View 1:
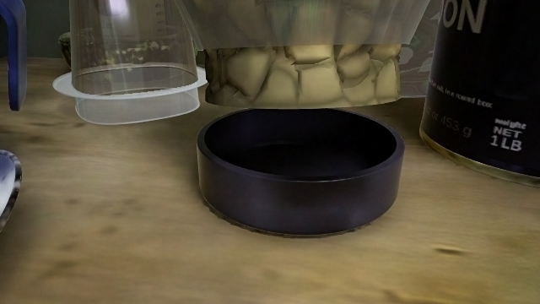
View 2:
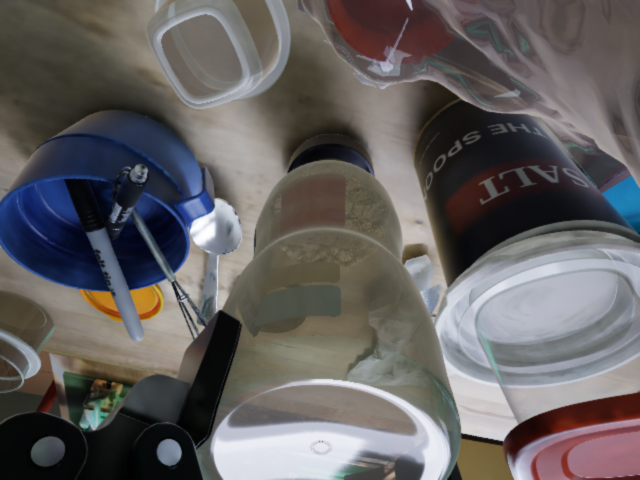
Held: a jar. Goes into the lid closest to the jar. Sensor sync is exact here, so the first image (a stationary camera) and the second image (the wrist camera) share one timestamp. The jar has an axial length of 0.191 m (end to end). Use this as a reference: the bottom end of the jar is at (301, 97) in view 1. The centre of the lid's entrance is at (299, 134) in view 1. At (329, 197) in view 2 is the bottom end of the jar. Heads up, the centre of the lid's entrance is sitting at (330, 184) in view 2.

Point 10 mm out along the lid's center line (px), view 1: (300, 103)
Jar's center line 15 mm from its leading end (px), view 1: (301, 45)
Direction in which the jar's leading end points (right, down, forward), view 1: [0.02, 0.97, 0.23]
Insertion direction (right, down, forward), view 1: [-0.01, 0.92, 0.40]
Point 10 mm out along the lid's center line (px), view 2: (330, 192)
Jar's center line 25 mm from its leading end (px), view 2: (329, 212)
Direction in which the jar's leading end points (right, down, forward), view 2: [0.03, -0.49, 0.87]
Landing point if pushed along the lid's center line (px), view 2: (330, 187)
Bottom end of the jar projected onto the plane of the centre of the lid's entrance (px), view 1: (299, 137)
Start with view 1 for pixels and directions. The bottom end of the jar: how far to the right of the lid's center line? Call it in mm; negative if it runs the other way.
0.3
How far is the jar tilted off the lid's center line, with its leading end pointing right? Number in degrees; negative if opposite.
2.4
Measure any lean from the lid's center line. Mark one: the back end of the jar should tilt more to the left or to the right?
right
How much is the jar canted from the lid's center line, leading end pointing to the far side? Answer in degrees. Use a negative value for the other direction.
-10.3
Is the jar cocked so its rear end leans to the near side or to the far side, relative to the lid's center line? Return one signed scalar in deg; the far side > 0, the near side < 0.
10.3
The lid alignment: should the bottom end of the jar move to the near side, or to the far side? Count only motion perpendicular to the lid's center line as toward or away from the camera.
Far side
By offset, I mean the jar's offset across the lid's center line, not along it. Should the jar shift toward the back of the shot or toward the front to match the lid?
Toward the back
